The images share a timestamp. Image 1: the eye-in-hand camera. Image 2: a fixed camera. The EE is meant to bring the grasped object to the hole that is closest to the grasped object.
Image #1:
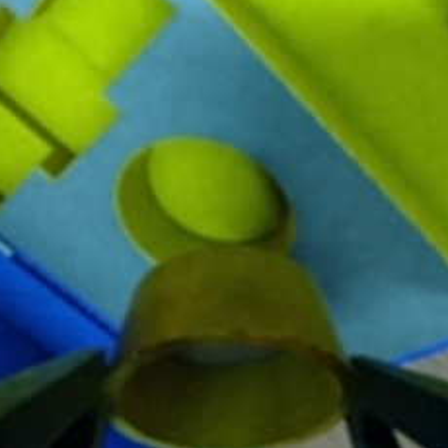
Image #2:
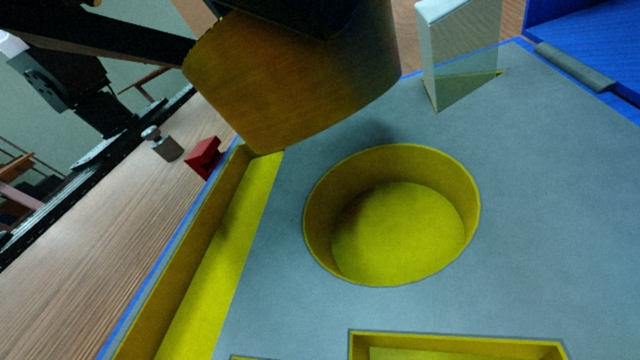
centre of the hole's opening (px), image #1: (202, 220)
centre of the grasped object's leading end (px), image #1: (226, 308)
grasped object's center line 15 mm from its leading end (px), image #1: (228, 360)
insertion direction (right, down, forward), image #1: [0.23, -0.57, 0.79]
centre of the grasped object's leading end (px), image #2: (323, 112)
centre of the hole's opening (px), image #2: (377, 198)
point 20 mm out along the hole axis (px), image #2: (360, 156)
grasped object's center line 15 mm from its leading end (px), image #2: (299, 65)
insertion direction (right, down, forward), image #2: [0.40, 0.66, 0.63]
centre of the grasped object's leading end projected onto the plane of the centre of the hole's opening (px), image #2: (353, 176)
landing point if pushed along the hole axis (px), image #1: (250, 234)
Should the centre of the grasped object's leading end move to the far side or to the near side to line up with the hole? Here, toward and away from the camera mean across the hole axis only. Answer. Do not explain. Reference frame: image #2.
near side
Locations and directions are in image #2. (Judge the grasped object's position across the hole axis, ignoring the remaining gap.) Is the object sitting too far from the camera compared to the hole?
Yes
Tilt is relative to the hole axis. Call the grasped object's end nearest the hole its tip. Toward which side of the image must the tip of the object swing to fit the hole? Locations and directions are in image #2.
Left
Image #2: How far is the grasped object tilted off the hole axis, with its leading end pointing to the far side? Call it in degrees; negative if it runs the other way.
-16
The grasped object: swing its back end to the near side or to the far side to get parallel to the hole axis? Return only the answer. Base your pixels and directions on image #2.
near side
